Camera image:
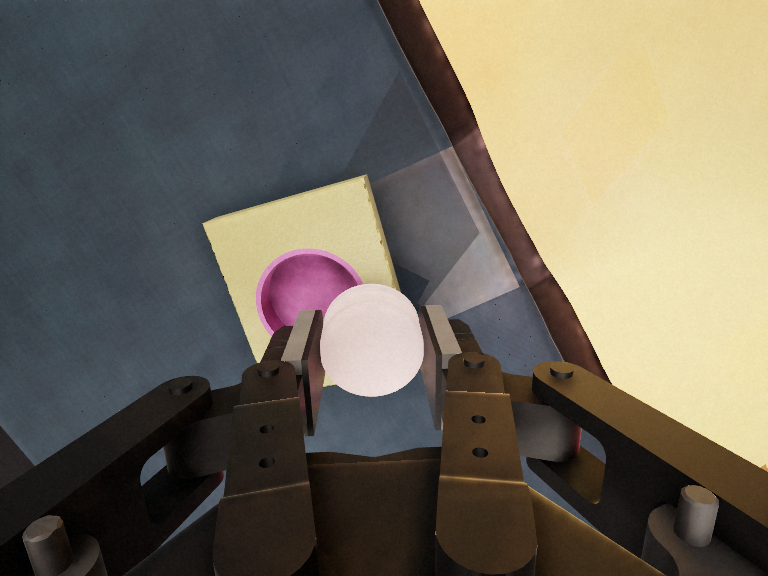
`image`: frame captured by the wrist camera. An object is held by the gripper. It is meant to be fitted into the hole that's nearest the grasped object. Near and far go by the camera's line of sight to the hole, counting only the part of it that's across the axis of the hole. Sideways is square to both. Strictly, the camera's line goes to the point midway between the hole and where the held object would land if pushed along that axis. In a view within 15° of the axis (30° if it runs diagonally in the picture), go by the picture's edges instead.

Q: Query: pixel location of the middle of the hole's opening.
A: [311, 303]
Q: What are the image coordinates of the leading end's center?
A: [371, 329]
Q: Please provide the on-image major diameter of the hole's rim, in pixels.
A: 103
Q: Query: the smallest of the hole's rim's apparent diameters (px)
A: 95
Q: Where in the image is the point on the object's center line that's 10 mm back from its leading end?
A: [371, 342]
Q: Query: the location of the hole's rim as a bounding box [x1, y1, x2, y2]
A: [261, 253, 362, 350]
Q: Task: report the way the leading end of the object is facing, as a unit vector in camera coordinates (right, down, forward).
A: [-0.04, -0.34, 0.94]
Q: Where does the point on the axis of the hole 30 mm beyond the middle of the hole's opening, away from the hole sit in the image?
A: [289, 339]
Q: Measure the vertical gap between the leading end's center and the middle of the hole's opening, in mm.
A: 3.1
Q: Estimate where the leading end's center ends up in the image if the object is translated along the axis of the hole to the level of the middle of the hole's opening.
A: [372, 325]
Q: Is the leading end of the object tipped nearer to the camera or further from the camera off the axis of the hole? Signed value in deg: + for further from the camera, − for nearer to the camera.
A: 0
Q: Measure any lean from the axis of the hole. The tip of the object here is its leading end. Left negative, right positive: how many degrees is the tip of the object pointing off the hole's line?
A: -6°
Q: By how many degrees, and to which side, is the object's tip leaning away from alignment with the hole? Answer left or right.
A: 6 degrees, left
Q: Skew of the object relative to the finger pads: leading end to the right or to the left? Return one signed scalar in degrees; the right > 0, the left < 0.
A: 0
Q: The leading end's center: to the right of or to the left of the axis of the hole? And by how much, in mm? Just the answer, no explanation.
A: 21.6 mm right
